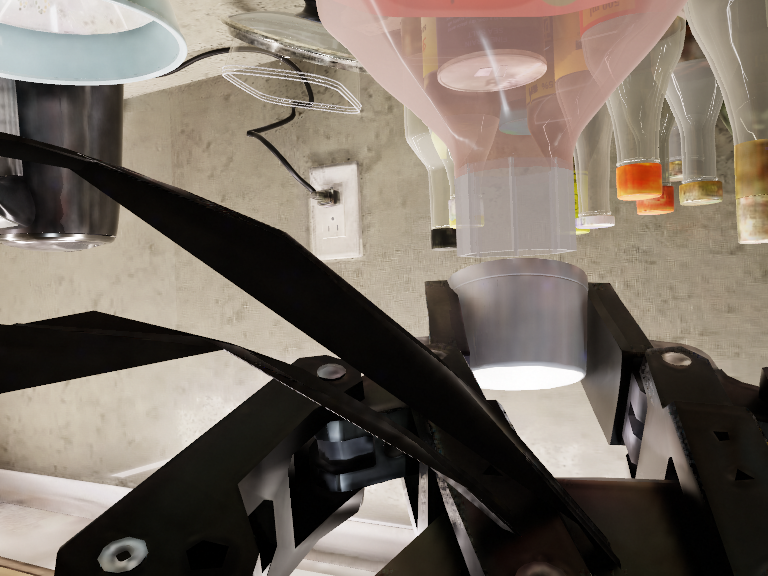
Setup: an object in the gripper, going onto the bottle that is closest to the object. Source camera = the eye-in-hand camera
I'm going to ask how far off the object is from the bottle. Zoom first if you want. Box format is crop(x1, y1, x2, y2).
crop(420, 200, 640, 420)
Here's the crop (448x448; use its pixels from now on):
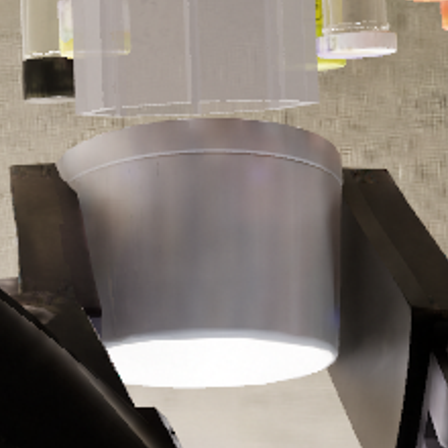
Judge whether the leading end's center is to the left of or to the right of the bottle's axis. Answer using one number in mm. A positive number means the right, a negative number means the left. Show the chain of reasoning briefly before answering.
Leading end at [195, 166], bottle at [194, 108]
Gap along the axis ≈ 6.6 mm
Pushed straight on, it lands at [192, 110]
Its miss has a component of 1.8 px to the left
Scale that way ≈ 8.77 px/mm
Offset = 1.8 / 8.77 = 0.2 mm
Answer: -0.2
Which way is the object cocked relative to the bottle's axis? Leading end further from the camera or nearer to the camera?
Further
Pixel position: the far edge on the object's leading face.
[197, 208]
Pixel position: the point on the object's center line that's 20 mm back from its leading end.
[202, 334]
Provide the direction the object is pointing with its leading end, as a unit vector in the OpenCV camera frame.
[0.02, -0.95, 0.32]
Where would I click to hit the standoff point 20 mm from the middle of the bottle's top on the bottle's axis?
[201, 282]
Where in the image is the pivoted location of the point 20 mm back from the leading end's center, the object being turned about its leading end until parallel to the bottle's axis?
[201, 338]
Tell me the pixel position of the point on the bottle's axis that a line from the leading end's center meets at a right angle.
[197, 166]
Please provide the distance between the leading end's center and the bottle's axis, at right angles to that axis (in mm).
2.4 mm
